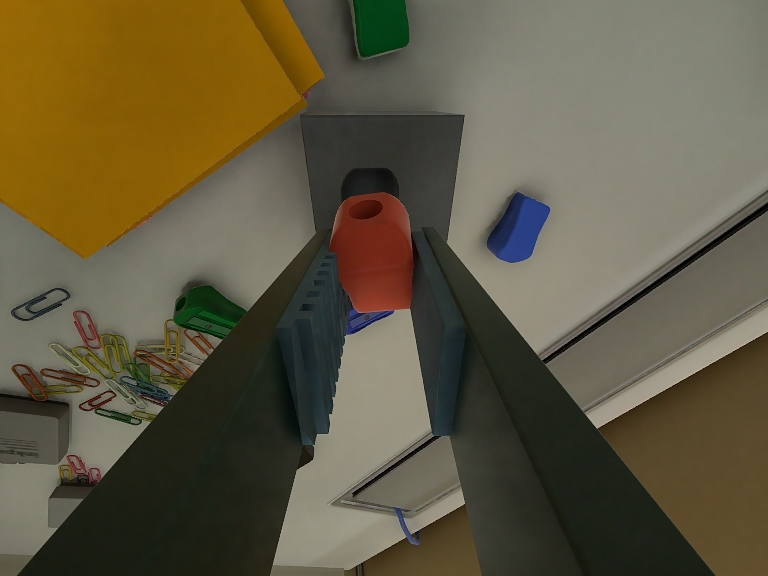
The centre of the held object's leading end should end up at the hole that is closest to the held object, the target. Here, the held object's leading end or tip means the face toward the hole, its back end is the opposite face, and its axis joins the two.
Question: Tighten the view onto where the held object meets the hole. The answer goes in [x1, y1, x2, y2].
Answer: [230, 100, 460, 330]
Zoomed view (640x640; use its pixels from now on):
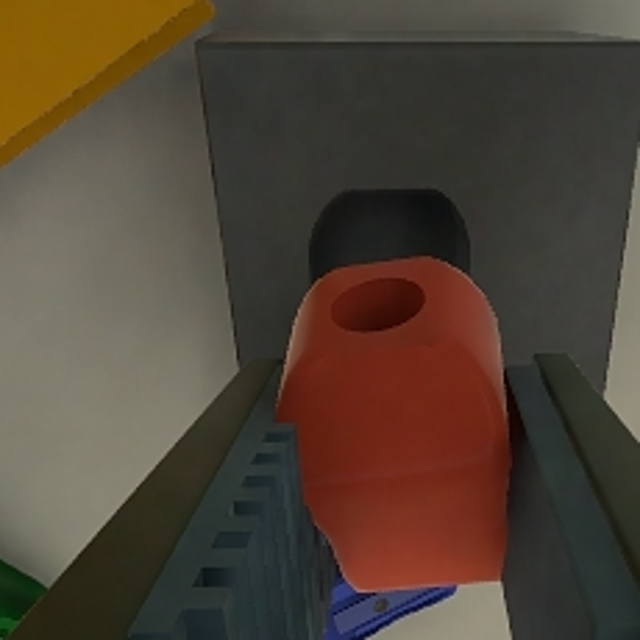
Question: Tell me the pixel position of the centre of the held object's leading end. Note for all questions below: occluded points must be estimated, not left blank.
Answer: [412, 412]
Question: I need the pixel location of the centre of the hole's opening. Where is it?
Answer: [392, 328]
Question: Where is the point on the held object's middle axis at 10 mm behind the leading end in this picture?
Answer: [410, 480]
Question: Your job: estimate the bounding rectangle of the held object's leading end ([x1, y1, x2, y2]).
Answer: [295, 255, 514, 530]
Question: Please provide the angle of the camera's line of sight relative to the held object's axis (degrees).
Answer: 40
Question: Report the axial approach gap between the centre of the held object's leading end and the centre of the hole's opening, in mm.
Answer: 34
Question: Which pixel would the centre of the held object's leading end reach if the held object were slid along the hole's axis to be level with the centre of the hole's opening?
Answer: [378, 307]
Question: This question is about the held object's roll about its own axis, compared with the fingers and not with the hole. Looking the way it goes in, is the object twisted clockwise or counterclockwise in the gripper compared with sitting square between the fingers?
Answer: It's twisted counterclockwise in the gripper.
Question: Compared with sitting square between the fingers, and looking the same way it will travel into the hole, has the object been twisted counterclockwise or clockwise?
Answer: counterclockwise
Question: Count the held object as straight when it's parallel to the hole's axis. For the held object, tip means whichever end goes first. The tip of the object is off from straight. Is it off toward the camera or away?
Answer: toward
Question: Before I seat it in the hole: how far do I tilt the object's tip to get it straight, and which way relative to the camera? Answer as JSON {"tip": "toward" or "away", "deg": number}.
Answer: {"tip": "away", "deg": 11}
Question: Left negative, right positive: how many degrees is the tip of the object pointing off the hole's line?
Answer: 13°
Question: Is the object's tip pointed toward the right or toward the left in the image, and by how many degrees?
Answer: Toward the right, 13°
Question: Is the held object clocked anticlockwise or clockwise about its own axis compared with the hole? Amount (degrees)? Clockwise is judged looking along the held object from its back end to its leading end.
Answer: 10 degrees anticlockwise
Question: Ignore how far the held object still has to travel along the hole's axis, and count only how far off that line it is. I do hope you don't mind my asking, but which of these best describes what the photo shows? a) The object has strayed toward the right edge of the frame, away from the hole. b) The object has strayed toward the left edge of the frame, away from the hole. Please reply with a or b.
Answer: b
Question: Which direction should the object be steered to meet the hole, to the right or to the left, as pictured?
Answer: It should be steered to the right.
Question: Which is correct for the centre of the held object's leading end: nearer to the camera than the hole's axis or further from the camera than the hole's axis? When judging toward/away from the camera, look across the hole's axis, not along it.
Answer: Nearer
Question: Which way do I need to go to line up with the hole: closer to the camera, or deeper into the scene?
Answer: Deeper into the scene.
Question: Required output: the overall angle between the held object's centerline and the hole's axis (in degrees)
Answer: 17
